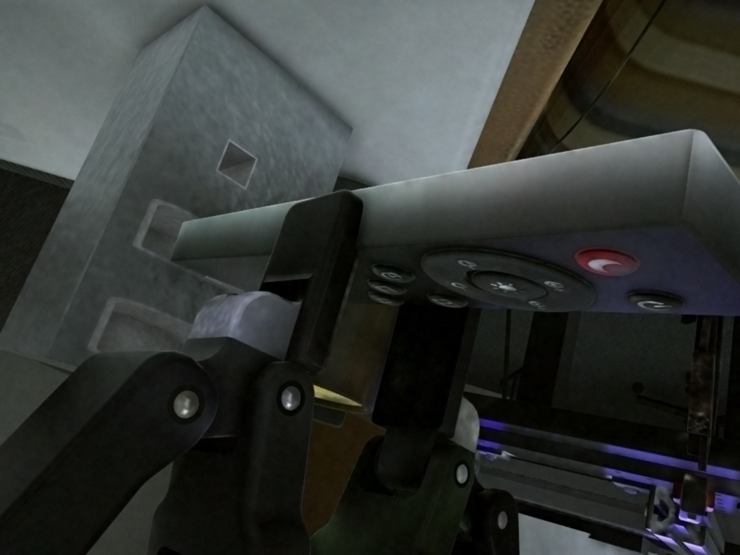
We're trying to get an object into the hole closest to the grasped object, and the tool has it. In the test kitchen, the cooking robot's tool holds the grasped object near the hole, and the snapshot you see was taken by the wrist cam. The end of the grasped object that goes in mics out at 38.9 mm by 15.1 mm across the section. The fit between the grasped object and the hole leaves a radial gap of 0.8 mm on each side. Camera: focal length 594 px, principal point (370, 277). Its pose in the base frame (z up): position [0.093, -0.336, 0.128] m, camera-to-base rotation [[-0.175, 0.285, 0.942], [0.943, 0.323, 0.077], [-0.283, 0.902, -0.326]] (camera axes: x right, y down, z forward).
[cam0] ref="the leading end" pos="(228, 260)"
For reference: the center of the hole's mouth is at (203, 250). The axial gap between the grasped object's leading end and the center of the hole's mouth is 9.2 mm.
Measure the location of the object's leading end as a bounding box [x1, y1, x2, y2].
[167, 217, 280, 300]
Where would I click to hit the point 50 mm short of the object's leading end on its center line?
(319, 255)
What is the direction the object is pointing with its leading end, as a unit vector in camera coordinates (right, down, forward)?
[-0.67, 0.01, 0.74]
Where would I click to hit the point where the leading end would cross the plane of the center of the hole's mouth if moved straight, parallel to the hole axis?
(213, 262)
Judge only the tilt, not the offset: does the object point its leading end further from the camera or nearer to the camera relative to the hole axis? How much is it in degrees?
Further, 3°
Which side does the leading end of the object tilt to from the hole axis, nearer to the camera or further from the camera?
Further
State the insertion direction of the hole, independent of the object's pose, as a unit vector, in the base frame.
[0.80, -0.60, 0.00]
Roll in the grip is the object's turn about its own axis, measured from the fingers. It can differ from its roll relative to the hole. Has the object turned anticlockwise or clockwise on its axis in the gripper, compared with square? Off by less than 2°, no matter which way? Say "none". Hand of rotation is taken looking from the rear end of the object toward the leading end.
Anticlockwise
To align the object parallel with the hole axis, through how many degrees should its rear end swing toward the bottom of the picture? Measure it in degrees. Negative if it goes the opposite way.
-1
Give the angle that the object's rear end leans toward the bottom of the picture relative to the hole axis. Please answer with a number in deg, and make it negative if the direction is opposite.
1
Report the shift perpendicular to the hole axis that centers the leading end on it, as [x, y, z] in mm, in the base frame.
[-3.1, -4.1, -2.1]
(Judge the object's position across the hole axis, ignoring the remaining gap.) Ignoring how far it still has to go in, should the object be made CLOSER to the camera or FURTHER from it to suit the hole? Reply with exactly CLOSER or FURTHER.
CLOSER
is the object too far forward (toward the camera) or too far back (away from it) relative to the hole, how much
too far back, 3 mm
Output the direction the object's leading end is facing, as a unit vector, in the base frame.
[0.82, -0.57, -0.04]
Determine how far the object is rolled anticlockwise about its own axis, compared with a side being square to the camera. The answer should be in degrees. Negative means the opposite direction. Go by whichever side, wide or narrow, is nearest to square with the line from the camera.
-24
